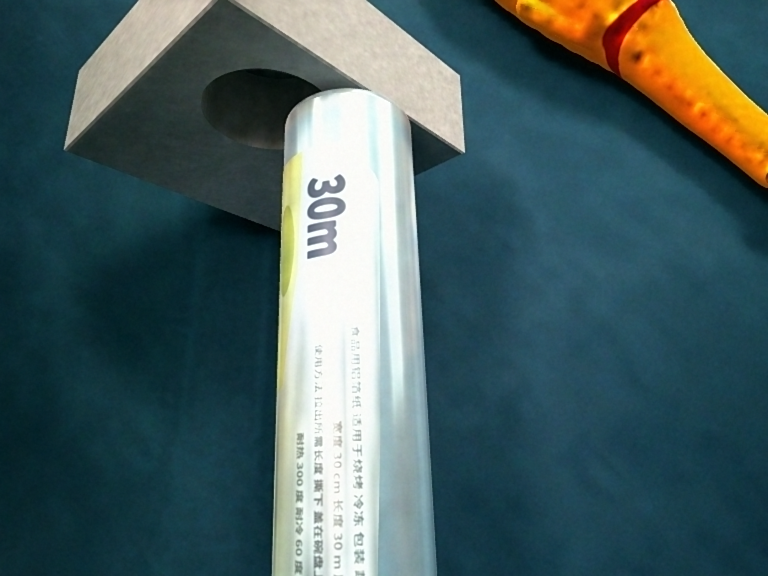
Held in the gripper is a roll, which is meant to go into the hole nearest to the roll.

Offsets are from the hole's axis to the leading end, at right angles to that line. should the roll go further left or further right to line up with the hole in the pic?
further left

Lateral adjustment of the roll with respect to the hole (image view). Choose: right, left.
Left

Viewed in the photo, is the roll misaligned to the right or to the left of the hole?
Right

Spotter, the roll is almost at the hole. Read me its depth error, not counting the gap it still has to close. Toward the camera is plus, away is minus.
-2.4 mm
